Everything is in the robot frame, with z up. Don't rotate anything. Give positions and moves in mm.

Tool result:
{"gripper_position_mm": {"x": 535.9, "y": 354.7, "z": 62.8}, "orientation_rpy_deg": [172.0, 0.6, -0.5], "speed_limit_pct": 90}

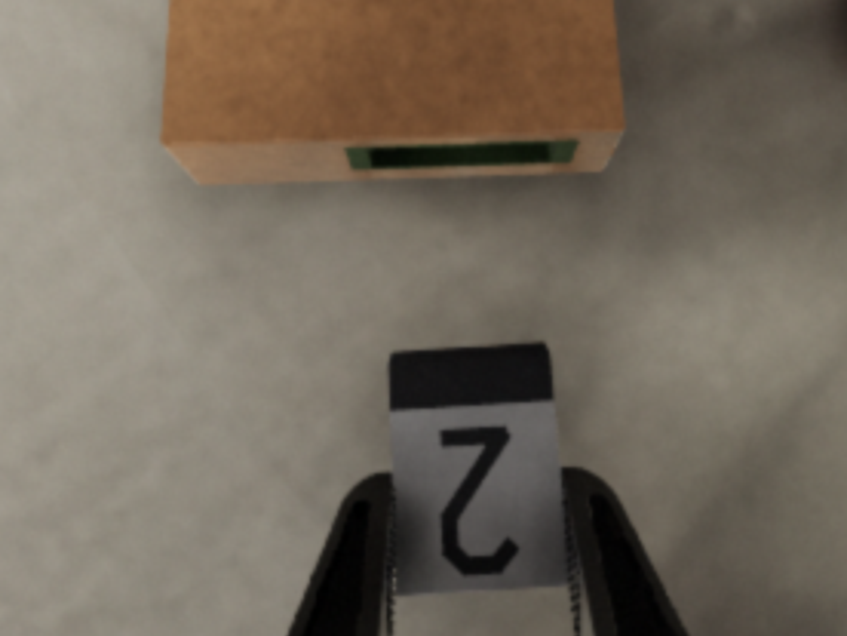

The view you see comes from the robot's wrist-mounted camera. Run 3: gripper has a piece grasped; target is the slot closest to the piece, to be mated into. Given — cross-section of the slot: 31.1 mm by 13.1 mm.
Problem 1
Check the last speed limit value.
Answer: 90%

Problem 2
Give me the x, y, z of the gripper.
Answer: {"x": 535.9, "y": 354.7, "z": 62.8}
